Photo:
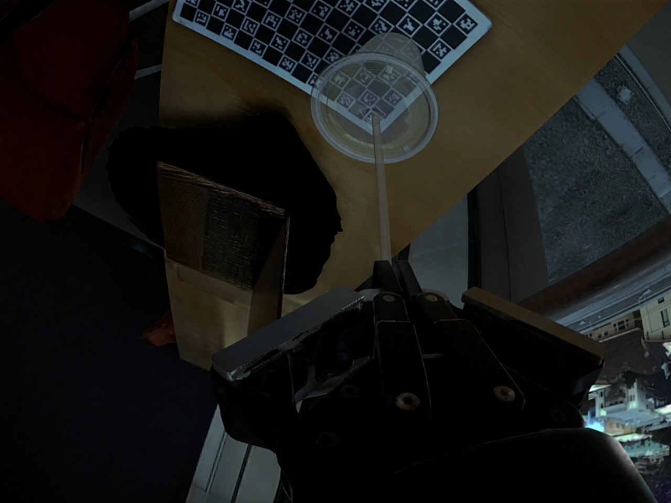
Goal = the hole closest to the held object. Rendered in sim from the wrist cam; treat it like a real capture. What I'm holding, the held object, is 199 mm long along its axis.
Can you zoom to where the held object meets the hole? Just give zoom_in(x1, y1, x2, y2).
zoom_in(330, 80, 430, 180)
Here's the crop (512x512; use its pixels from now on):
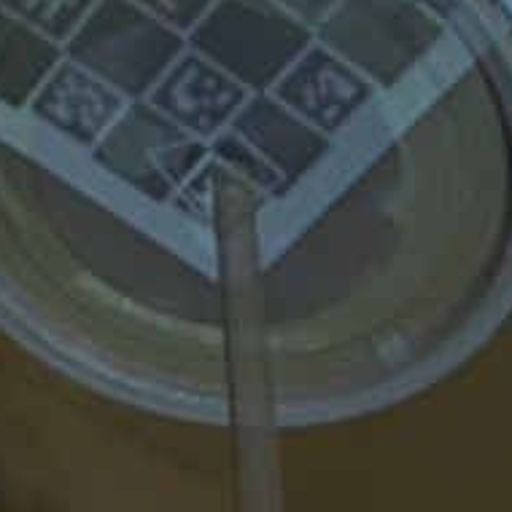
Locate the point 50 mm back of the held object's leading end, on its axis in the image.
(252, 416)
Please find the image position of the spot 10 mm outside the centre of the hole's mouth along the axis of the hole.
(200, 212)
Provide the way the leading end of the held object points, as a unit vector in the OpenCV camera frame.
[0.02, -0.88, 0.47]
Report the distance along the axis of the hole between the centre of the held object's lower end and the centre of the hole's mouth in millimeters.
3 mm
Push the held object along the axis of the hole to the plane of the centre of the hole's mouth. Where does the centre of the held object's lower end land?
(233, 167)
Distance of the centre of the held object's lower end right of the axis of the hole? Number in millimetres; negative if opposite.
+3
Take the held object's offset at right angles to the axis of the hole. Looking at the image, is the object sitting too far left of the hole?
No
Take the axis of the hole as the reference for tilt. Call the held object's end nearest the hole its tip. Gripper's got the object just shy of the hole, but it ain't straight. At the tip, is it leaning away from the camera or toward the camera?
Toward
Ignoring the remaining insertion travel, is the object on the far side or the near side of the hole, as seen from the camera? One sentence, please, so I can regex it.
It is on the near side.
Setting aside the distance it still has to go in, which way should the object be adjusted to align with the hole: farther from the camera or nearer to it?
Farther
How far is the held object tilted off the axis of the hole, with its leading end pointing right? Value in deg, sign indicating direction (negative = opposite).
-12.9
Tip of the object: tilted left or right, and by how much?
Left by 12.9°
